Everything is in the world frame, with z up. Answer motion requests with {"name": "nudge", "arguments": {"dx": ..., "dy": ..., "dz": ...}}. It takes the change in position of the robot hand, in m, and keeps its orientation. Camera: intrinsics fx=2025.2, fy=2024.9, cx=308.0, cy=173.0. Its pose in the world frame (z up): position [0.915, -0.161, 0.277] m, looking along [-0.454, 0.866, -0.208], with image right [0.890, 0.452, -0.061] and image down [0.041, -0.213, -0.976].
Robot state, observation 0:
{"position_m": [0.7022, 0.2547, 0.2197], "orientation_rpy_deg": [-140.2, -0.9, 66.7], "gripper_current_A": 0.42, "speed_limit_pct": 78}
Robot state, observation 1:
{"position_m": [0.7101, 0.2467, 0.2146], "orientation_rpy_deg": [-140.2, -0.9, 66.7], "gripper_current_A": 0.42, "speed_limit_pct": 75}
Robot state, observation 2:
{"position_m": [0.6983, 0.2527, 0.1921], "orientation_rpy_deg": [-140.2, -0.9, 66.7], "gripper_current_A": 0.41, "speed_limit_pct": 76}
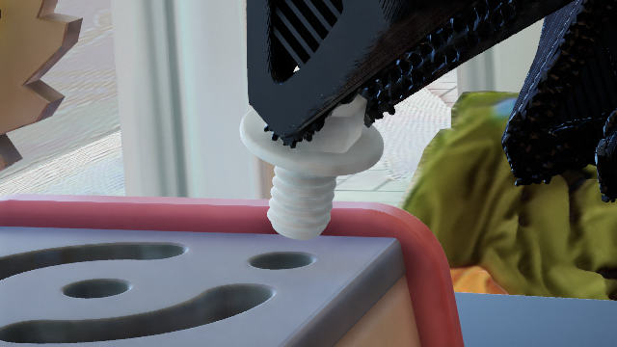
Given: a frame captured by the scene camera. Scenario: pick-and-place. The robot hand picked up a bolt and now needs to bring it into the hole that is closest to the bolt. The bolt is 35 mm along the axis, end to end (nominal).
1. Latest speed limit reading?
76%

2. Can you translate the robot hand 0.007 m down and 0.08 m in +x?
{"name": "nudge", "arguments": {"dx": 0.0800, "dy": 0.0000, "dz": -0.0070}}
